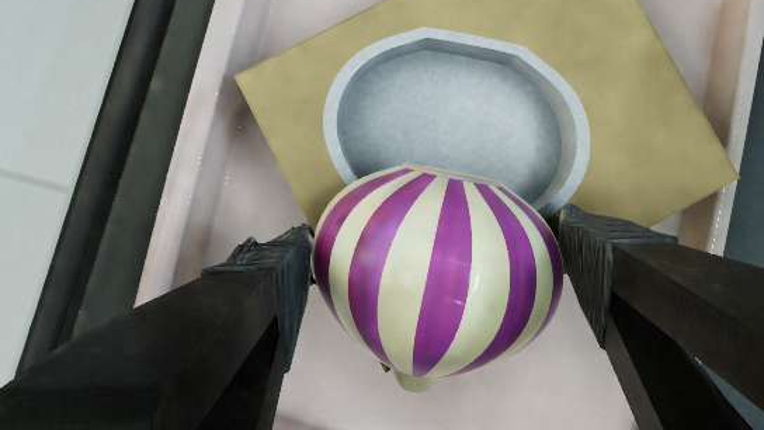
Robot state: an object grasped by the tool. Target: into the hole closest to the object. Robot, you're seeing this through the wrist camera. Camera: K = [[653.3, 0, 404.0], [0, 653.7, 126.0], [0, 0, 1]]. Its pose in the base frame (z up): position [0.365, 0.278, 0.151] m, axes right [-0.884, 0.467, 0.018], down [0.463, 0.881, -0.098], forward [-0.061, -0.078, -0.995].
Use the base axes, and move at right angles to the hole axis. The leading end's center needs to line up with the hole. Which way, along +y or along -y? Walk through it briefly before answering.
Move right ≈ 5.4 mm, along [-0.88, 0.47, 0.00]
Move down in the image ≈ -29.9 mm, along [0.47, 0.88, 0.00]
y: 5.4 × 0.47 + -29.9 × 0.88 = -23.8 mm
So: -y
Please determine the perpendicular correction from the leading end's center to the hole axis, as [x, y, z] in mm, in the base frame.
[-18.7, -24.0, 0.0]
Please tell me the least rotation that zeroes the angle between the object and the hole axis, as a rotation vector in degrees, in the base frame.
[5, -2, 0]
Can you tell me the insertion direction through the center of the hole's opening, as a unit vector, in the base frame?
[0.00, 0.00, -1.00]
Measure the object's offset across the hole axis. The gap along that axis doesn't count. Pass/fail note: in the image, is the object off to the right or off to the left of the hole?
Off to the left
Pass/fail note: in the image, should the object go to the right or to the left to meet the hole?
To the right
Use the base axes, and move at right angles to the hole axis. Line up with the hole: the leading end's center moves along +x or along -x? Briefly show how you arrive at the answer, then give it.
Move right ≈ 5.4 mm, along [-0.88, 0.47, 0.00]
Move down in the image ≈ -29.9 mm, along [0.47, 0.88, 0.00]
x: 5.4 × -0.88 + -29.9 × 0.47 = -18.8 mm
So: -x
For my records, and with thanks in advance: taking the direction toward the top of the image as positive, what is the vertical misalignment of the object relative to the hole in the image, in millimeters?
-29.9 mm
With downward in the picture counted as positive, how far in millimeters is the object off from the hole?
+29.9 mm
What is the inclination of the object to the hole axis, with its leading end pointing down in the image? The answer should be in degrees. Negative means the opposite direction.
-5
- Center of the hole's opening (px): (456, 135)
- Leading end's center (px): (435, 264)
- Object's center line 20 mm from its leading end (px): (441, 284)
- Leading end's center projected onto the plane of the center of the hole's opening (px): (434, 262)
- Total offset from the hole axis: 30.4 mm
